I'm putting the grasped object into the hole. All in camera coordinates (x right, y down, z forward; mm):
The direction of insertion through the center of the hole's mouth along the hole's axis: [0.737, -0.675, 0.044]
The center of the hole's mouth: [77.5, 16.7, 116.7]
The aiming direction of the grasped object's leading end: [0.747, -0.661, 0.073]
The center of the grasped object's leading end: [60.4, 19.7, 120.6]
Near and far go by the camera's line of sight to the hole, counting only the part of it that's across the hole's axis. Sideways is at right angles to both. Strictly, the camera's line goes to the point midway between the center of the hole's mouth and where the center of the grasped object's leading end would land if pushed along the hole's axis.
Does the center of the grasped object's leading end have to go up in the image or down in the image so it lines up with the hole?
down
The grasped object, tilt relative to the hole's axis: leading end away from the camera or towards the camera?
away
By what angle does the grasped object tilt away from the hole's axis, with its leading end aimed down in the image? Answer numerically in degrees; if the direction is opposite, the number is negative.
0.1
